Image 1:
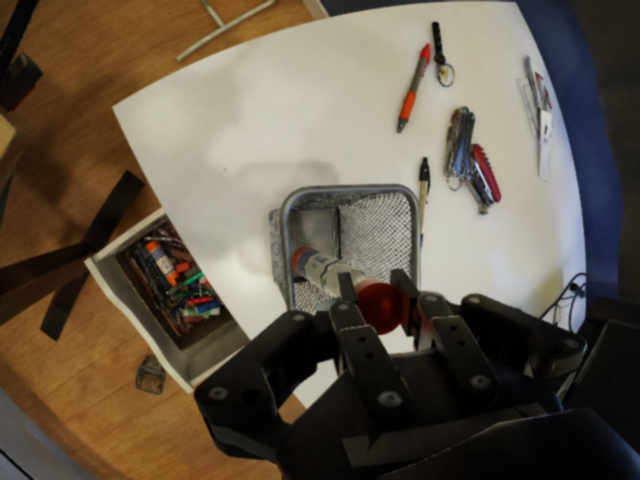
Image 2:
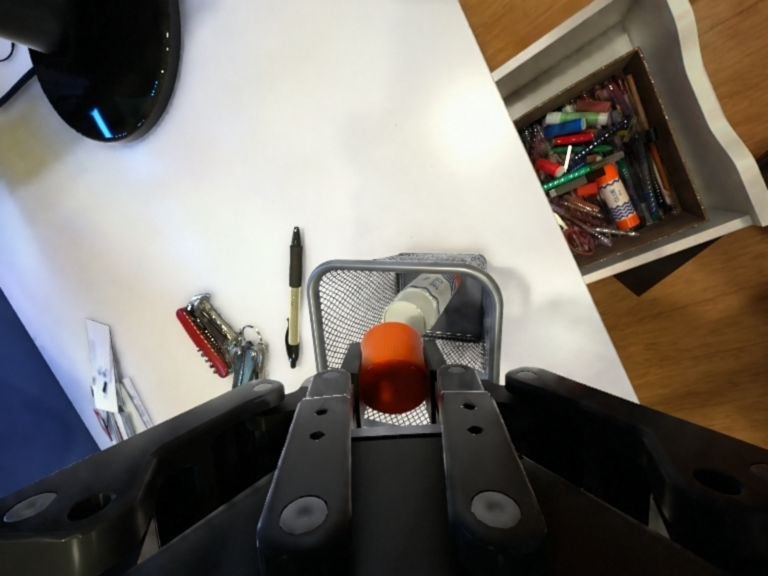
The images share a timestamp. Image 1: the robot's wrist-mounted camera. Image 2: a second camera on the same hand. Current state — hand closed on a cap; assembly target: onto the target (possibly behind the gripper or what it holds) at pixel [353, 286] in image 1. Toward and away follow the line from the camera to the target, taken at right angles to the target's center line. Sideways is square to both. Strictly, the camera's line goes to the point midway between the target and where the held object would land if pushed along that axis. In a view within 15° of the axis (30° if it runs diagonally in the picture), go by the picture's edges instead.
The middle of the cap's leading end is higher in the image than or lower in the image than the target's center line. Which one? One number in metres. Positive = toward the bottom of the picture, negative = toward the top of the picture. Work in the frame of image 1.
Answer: +0.003

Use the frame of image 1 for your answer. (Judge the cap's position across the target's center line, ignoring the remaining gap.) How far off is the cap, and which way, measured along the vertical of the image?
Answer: 3 mm toward the bottom

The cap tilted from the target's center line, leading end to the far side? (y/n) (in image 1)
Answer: Yes

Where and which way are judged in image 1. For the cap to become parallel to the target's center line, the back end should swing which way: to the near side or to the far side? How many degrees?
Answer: Far side, 23°

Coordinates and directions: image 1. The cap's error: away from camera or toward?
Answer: Toward the camera.

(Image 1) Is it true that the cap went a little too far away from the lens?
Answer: No
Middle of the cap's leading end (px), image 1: [371, 301]
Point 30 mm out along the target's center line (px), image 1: [378, 299]
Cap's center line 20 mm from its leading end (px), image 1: [378, 308]
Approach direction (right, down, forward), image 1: [-0.37, -0.11, 0.92]
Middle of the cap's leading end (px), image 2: [392, 348]
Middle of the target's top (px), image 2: [403, 323]
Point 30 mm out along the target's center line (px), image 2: [381, 348]
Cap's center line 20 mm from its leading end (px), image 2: [393, 381]
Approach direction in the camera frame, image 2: [0.36, -0.27, 0.89]
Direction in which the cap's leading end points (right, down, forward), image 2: [0.00, -0.44, 0.90]
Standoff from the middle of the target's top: 0.030 m
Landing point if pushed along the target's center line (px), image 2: [412, 323]
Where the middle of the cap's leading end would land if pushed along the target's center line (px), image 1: [347, 288]

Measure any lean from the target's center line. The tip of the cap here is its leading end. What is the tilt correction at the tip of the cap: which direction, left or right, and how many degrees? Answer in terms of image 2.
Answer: Right, 21°

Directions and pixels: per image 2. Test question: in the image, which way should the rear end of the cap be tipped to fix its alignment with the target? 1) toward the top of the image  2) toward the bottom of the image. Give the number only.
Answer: 1
